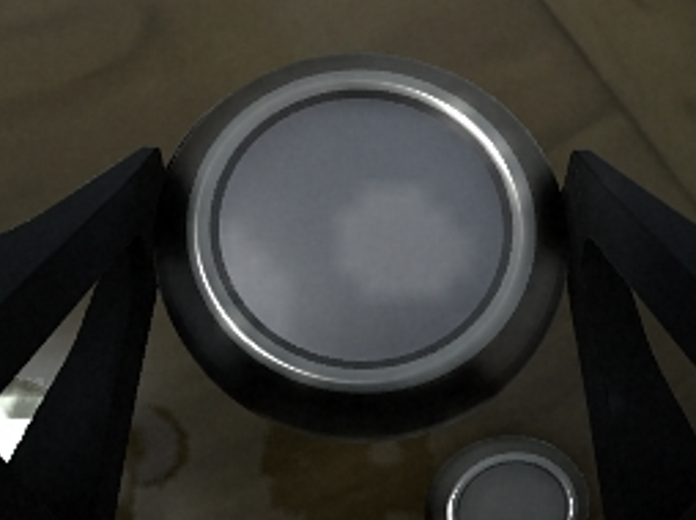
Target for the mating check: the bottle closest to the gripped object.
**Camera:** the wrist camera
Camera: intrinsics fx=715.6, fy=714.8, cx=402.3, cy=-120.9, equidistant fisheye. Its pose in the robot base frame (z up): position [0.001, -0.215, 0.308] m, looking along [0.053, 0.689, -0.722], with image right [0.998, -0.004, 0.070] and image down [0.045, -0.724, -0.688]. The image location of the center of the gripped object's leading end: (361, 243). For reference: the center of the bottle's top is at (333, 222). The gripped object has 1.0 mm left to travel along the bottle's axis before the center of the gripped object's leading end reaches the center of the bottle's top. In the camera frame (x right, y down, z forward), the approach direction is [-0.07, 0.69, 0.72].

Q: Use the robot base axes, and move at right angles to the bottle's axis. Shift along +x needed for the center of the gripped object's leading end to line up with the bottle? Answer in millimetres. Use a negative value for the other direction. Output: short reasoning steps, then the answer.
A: Move right ≈ -4.3 mm, along [1.00, 0.02, 0.00]
Move to the far side ≈ 3.7 mm, along [-0.02, 1.00, 0.00]
x: -4.3 × 1.0 + 3.7 × -0.02 = -4.4 mm
=> -4.4
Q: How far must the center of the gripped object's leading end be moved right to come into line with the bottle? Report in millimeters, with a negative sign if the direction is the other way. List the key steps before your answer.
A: Bottom at (361, 243), bottle at (333, 222)
Gap along the axis ≈ 1.0 mm
Pushed straight on, it lands at (361, 244)
Its miss has a component of 27.3 px right
Scale that way ≈ 6.34 px/mm
Offset = 27.3 / 6.34 = 4.3 mm
=> -4.3
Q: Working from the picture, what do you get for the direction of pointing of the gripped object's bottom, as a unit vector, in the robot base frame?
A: [0.02, 0.00, -1.00]
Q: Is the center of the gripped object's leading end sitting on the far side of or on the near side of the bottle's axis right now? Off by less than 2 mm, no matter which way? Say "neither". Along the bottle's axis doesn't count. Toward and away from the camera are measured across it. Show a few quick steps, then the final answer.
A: Bottom at (361, 243), bottle at (333, 222)
Gap along the axis ≈ 1.0 mm
Pushed straight on, it lands at (361, 244)
Its miss has a component of 21.9 px to the near side
Scale that way ≈ 5.87 px/mm
Offset = 21.9 / 5.87 = 3.7 mm
=> Near side
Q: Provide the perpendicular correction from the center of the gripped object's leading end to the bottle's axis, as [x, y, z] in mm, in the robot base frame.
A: [-4.4, 3.6, 0.0]
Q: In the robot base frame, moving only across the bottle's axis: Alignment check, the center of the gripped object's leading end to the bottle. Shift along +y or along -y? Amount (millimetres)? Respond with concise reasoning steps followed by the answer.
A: Move right ≈ -4.3 mm, along [1.00, 0.02, 0.00]
Move to the far side ≈ 3.7 mm, along [-0.02, 1.00, 0.00]
y: -4.3 × 0.02 + 3.7 × 1.0 = 3.6 mm
=> 3.6 mm +y
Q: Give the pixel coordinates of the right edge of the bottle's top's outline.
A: (518, 219)
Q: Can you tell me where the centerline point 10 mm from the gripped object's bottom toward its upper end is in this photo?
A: (361, 226)
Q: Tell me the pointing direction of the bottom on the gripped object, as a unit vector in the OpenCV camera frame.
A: [-0.05, 0.69, 0.72]
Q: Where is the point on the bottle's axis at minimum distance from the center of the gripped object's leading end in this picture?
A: (333, 220)
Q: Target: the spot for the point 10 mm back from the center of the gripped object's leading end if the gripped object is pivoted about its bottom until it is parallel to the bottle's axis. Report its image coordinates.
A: (362, 226)
